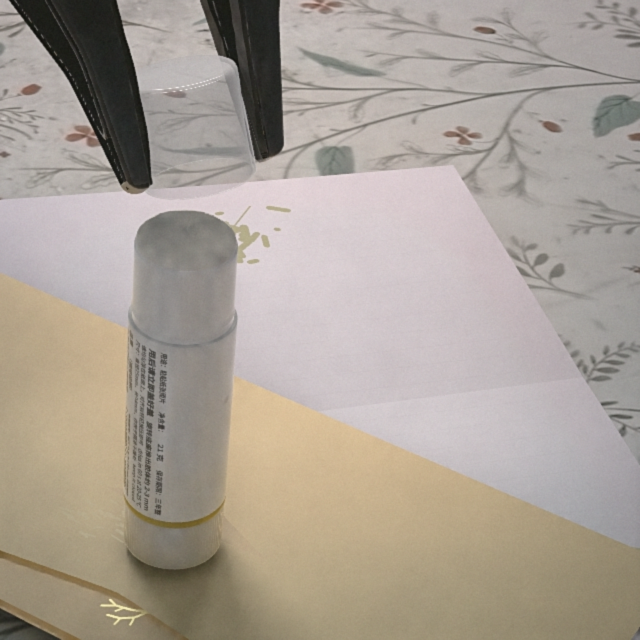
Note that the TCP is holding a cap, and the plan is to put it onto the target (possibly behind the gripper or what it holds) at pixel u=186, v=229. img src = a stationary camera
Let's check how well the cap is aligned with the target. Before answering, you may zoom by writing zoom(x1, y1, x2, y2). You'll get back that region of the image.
zoom(70, 20, 380, 330)
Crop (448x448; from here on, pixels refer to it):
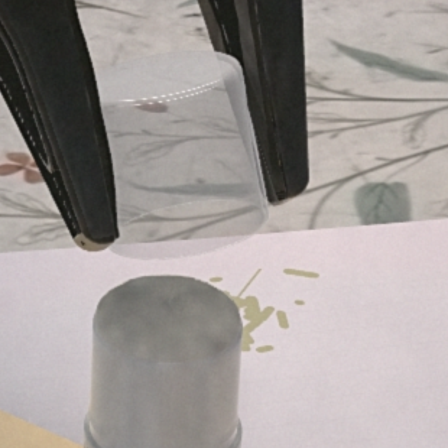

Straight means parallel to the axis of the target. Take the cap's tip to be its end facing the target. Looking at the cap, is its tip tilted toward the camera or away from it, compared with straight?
toward
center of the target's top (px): (169, 302)
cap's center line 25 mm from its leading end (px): (159, 76)

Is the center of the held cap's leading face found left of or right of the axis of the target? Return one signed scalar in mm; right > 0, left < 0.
2

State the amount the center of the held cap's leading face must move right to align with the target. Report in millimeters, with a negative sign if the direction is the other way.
-2
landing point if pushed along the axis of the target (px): (185, 271)
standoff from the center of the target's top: 8 mm
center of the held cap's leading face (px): (187, 229)

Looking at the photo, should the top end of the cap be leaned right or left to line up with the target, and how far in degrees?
Right, 13°

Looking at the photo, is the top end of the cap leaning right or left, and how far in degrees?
Left, 13°
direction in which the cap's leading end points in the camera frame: [0.15, 0.91, 0.40]

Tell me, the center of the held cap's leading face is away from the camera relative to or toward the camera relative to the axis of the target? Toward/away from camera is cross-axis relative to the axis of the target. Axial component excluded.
away

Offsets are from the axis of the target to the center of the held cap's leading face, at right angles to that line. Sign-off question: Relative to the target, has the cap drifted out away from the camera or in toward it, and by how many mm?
Out away from the camera, 9 mm
